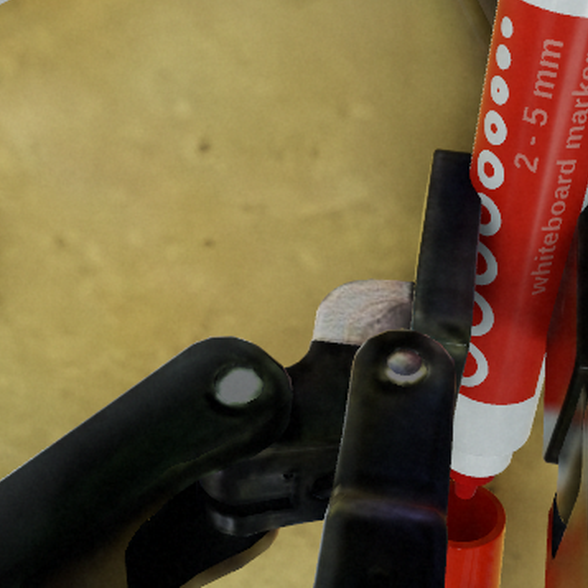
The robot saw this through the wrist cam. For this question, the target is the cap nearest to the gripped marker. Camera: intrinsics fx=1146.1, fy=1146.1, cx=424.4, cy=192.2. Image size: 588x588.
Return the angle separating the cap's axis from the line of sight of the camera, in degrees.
45.7°

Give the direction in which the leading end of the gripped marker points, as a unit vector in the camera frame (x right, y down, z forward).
[-0.13, 0.85, 0.51]

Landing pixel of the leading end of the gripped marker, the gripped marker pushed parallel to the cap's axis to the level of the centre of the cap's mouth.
(460, 522)

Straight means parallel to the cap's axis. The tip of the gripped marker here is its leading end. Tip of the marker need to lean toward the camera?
Yes

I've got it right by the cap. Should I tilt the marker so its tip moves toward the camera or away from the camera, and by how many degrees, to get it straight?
Tip toward the camera, 1.8°

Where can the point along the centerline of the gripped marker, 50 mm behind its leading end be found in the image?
(516, 248)

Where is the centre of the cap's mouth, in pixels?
(458, 512)

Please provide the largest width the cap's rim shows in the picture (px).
78 px

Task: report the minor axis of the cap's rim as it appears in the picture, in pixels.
56 px

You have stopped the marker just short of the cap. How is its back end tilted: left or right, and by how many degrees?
Right, 3.7°

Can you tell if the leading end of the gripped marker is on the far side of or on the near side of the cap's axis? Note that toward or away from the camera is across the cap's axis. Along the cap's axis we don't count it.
Near side

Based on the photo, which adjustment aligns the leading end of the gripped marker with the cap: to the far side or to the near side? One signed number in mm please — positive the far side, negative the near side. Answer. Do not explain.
+2

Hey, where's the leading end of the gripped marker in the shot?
(464, 492)
